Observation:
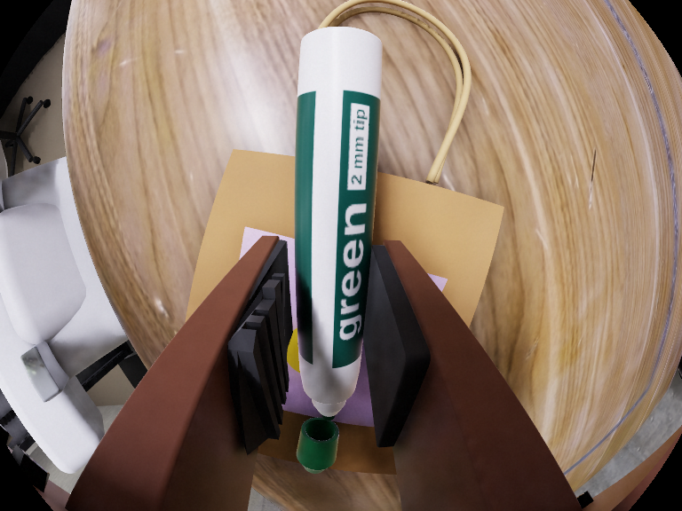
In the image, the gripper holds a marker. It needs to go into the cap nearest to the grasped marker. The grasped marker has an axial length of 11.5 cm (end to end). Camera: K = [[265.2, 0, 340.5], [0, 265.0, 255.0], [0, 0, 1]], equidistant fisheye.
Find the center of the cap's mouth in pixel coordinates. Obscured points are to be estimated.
(320, 429)

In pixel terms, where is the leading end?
(328, 419)

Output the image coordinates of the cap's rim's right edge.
(335, 431)

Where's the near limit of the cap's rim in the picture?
(318, 439)

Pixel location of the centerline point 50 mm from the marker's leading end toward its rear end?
(331, 310)

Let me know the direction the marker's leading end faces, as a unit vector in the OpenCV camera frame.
[-0.04, 0.94, 0.35]

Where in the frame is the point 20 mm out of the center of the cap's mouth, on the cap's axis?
(325, 394)

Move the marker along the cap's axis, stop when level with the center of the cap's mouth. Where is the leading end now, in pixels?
(324, 439)

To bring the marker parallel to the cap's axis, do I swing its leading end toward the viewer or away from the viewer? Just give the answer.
Toward

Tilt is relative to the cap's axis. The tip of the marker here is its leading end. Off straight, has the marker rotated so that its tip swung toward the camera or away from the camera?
Away from the camera

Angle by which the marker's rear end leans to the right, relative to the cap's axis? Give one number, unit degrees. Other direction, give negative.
-5

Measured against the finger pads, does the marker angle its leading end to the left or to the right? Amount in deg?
0°

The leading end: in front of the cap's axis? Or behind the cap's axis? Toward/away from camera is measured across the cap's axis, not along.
In front

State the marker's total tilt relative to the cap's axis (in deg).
13°
